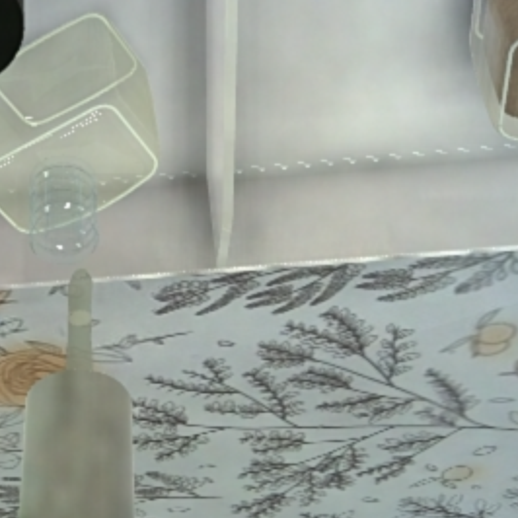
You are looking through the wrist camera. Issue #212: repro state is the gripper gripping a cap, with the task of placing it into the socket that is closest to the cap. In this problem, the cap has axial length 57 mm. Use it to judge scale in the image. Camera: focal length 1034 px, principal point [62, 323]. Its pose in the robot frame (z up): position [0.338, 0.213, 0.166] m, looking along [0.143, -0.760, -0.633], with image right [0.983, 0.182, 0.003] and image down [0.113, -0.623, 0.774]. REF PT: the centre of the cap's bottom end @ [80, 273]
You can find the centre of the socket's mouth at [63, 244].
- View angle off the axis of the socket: 46°
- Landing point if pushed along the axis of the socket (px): [80, 255]
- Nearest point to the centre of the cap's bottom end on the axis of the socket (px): [63, 262]
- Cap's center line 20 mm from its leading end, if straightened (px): [82, 371]
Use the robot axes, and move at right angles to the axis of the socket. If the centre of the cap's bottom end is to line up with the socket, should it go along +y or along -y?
+y
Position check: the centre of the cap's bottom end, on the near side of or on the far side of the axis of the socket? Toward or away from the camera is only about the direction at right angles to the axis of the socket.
Far side
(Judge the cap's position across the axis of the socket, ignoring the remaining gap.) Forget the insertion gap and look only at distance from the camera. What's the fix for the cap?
Move it toward the camera.
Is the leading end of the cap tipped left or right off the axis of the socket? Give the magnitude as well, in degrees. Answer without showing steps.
Right, 1°
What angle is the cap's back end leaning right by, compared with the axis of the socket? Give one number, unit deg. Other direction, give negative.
-1
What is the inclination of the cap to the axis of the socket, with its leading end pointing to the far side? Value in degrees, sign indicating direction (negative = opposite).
4
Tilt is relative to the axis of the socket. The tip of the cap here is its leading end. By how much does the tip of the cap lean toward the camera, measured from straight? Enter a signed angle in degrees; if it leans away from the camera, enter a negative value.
-4°
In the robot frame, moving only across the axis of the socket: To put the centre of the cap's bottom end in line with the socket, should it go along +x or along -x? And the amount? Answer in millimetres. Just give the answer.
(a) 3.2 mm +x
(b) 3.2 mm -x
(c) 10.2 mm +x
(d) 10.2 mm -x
b
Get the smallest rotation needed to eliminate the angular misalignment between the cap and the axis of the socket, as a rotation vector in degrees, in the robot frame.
[3, 2, 0]
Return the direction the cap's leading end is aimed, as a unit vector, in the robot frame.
[0.04, -0.06, -1.00]
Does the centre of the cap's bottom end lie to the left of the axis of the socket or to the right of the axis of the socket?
Right
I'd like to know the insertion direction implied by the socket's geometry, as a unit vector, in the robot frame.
[0.00, 0.00, -1.00]
